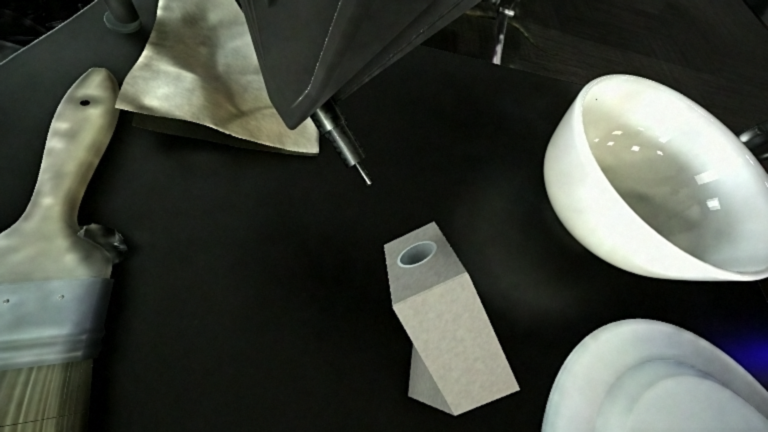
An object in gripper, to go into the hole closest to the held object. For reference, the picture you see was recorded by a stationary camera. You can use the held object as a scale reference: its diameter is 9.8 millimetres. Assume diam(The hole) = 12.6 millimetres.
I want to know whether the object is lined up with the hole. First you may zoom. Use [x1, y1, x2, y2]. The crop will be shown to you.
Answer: [200, 0, 480, 280]
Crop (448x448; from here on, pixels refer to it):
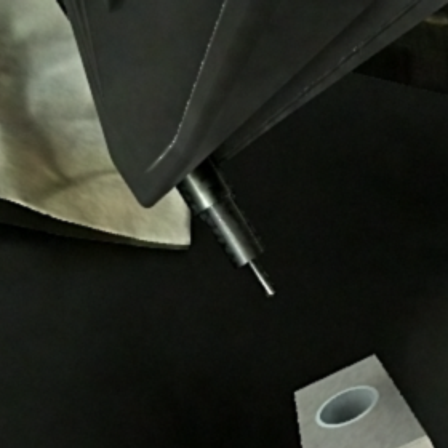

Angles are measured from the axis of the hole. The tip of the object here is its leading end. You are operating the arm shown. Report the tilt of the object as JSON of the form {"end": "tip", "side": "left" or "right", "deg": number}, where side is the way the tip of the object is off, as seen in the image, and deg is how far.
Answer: {"end": "tip", "side": "right", "deg": 5}

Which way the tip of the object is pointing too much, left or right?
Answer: It points too much to the right.

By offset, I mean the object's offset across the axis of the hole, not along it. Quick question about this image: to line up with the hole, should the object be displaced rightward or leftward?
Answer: It should be displaced rightward.

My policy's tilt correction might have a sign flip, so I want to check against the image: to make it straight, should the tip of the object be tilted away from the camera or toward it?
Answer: The tip should be tilted away from the camera.

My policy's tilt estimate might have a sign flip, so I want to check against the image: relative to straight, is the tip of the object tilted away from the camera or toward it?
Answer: The tip is tilted toward the camera.

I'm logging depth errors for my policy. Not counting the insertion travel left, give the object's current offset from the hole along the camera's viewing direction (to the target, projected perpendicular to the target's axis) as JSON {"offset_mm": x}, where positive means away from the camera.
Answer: {"offset_mm": 8.3}

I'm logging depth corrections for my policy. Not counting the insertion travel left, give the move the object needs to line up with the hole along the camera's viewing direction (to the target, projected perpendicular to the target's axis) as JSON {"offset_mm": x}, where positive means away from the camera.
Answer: {"offset_mm": -8.3}

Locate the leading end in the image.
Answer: (274, 296)

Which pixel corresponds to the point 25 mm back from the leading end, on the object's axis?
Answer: (207, 191)

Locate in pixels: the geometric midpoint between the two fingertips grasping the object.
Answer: (149, 171)

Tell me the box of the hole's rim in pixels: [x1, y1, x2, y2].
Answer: [320, 388, 374, 424]

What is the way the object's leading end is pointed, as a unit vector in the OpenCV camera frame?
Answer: [0.52, 0.82, 0.24]

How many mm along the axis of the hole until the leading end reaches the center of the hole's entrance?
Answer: 26.5 mm

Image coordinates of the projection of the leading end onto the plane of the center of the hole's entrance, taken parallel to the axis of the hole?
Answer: (326, 397)

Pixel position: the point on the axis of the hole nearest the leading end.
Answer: (292, 297)
